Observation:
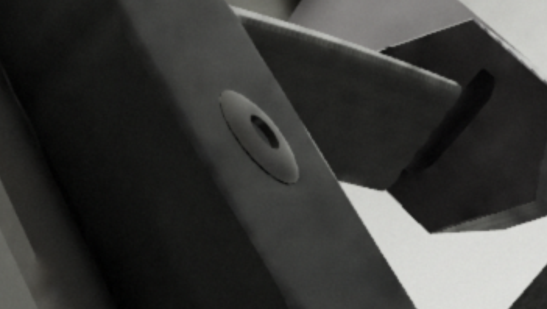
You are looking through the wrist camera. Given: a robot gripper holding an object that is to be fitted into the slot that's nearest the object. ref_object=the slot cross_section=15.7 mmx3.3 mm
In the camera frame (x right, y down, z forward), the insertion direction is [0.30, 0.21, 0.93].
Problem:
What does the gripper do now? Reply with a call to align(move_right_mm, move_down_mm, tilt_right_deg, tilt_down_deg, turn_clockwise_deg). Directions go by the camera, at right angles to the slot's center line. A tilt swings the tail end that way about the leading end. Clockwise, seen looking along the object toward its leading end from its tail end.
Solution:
align(-0.8, -2.8, 11, 4, 3)

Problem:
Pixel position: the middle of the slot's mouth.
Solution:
(450, 124)

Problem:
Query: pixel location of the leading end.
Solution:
(423, 139)

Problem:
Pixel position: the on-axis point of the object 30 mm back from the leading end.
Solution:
(297, 99)

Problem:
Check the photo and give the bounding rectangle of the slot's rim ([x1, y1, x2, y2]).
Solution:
[401, 70, 494, 173]

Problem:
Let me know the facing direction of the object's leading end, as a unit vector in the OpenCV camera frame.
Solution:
[0.47, 0.26, 0.84]

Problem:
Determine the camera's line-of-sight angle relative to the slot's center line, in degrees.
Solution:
11°

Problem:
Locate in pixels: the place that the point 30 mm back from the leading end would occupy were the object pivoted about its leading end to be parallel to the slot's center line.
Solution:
(357, 122)

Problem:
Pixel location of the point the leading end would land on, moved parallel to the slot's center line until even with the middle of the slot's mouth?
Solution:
(457, 147)
